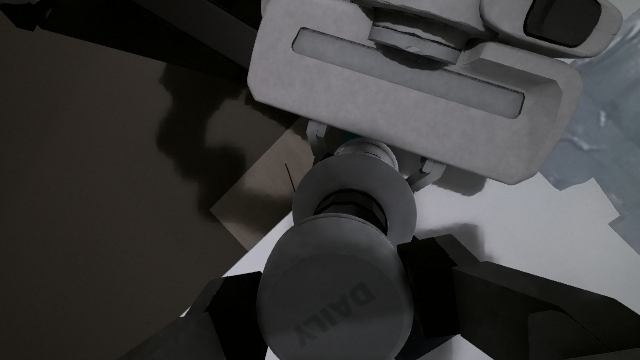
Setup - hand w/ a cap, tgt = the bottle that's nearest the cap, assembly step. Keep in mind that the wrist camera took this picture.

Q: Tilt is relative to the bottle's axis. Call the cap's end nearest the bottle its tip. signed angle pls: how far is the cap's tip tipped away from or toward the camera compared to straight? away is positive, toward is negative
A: +4°
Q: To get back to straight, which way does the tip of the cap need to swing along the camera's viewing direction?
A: Toward the camera
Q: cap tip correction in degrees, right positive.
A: 8
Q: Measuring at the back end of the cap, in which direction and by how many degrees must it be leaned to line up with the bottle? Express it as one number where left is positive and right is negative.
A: +8°
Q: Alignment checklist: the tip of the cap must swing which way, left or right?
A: right
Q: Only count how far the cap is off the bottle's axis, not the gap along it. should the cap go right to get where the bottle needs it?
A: yes
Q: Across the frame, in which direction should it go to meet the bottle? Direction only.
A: right
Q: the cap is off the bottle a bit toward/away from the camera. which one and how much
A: toward, 3.2 mm
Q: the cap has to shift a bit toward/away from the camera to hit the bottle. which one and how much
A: away, 3.2 mm
